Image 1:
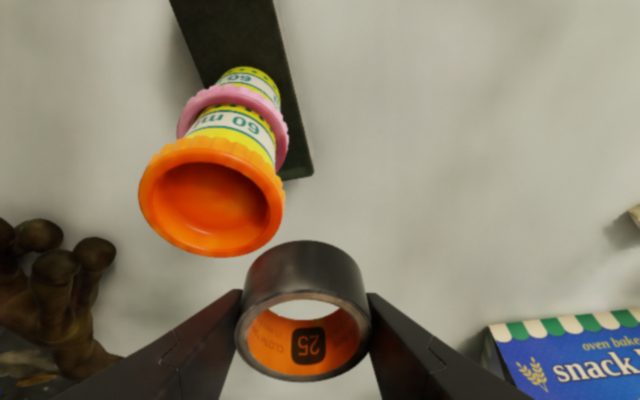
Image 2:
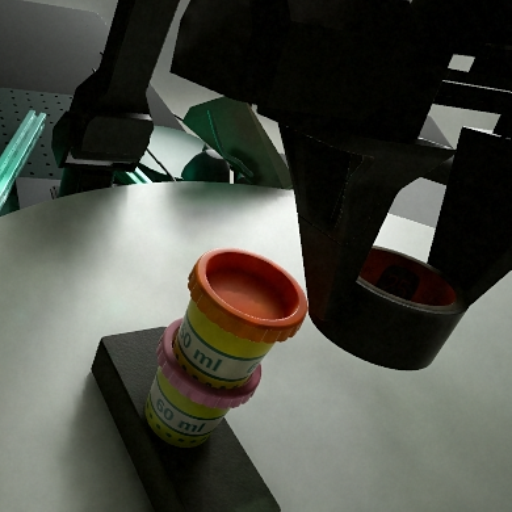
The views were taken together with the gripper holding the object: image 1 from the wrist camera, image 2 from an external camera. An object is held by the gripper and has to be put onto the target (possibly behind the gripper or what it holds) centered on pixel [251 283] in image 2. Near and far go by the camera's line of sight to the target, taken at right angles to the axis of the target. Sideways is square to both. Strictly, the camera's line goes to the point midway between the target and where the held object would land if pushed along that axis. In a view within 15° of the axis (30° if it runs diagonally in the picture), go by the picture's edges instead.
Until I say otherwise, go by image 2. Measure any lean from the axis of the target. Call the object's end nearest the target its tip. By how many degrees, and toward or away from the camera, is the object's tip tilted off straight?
5.7 degrees, toward the camera.
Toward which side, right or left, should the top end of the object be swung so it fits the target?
right
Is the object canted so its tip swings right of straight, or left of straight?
Right
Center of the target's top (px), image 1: (211, 211)
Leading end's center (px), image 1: (304, 286)
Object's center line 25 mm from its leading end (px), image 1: (302, 339)
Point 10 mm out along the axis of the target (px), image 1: (205, 231)
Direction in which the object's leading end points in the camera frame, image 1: [-0.02, -0.49, 0.87]
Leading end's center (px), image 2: (367, 329)
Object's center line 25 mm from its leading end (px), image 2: (397, 275)
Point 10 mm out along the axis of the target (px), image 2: (261, 266)
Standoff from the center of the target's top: 8 mm
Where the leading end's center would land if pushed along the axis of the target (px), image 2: (356, 343)
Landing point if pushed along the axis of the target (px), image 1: (304, 270)
